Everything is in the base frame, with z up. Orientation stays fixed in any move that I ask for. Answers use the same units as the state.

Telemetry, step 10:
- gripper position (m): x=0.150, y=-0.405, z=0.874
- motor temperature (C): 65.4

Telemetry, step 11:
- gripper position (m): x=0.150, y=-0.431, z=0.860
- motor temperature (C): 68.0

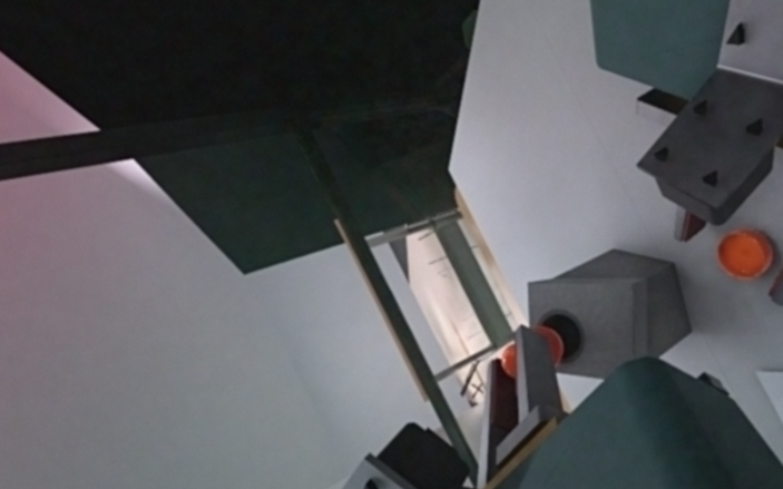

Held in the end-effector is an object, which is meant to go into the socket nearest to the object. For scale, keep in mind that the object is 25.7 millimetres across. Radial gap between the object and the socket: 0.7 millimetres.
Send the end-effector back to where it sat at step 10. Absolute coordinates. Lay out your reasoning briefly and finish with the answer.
Now at x=0.150, y=-0.431, z=0.860
Move by x=0.000, y=0.026, z=0.014
x: 0.150 + 0.000 = 0.150
y: -0.431 + 0.026 = -0.405
z: 0.860 + 0.014 = 0.874
Answer: x=0.150, y=-0.405, z=0.874
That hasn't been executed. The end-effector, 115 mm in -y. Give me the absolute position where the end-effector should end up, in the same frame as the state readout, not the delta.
x=0.150, y=-0.546, z=0.860
